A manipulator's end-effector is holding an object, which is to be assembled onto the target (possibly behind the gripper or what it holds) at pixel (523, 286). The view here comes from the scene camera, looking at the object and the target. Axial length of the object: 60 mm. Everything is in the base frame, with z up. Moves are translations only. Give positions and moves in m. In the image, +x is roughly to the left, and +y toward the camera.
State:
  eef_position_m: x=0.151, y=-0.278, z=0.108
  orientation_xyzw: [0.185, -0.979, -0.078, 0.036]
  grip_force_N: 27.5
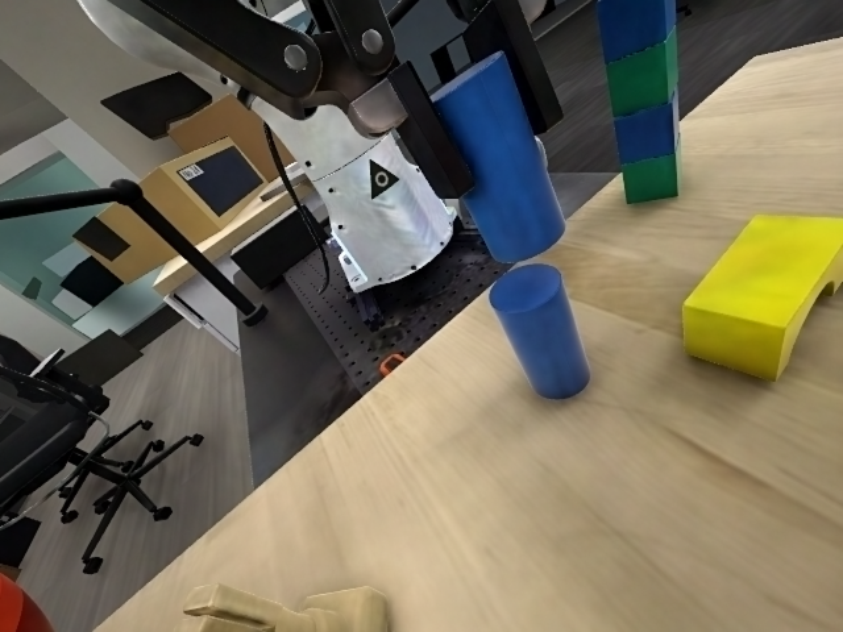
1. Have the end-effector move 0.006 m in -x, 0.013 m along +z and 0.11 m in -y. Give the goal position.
x=0.145, y=-0.388, z=0.121
